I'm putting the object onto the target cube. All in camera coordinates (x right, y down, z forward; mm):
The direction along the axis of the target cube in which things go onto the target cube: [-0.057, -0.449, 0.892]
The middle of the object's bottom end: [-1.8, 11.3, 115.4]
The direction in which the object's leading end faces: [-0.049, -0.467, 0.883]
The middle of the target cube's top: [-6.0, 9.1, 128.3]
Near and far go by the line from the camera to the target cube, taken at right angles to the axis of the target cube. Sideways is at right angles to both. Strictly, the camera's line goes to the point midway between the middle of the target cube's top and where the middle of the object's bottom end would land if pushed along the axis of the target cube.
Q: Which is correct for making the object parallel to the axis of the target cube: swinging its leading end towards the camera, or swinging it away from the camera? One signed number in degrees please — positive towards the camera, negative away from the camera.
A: -1
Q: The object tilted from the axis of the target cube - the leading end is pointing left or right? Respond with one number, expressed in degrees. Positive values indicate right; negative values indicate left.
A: 0
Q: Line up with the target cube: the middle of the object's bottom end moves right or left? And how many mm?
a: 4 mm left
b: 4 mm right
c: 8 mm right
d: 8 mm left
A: a
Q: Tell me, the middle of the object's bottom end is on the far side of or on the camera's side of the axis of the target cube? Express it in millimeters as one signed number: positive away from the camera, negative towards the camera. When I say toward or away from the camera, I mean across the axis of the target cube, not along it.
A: -4
